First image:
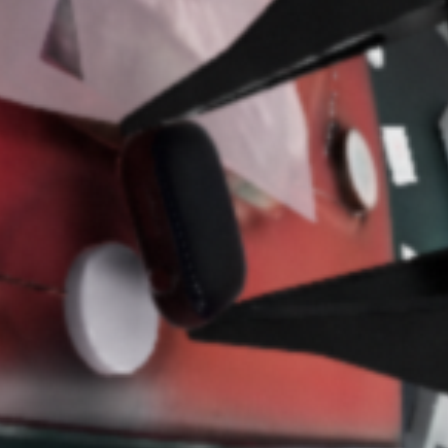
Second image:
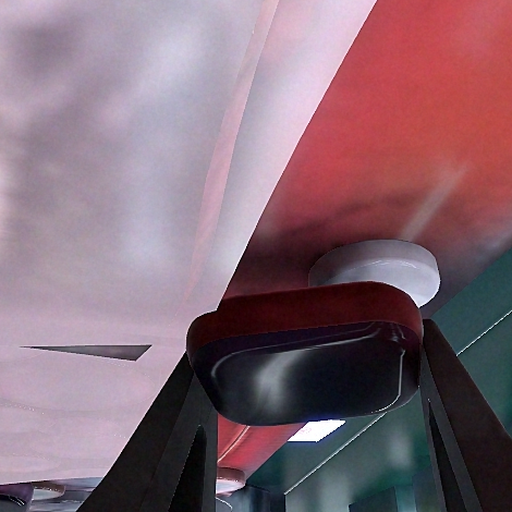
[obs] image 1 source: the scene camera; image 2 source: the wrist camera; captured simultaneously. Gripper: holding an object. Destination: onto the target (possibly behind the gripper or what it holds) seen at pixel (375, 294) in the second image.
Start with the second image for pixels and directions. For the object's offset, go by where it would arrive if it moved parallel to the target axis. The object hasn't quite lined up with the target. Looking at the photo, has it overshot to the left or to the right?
It has overshot to the left.
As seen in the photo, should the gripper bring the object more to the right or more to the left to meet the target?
It should bring it more to the right.
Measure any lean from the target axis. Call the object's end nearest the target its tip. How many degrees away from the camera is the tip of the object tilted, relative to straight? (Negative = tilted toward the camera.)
7°
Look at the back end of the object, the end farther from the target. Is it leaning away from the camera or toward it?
Toward it
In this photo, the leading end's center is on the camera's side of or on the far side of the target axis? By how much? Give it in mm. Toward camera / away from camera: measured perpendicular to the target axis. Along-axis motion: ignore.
camera's side, 8.1 mm
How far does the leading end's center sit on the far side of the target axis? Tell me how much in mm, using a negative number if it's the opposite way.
-8.1
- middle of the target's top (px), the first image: (123, 306)
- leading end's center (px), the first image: (163, 226)
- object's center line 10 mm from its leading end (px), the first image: (202, 216)
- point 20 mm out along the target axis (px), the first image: (197, 294)
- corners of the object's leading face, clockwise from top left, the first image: (104, 148), (169, 133), (211, 292), (153, 333)
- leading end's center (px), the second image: (308, 332)
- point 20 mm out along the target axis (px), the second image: (387, 382)
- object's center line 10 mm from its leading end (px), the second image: (311, 378)
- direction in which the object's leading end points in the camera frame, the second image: [-0.07, -0.73, 0.69]
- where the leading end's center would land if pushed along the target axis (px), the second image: (305, 284)
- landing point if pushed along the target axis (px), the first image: (126, 235)
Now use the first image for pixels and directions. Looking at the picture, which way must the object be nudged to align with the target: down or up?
Down
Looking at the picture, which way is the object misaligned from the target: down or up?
Up
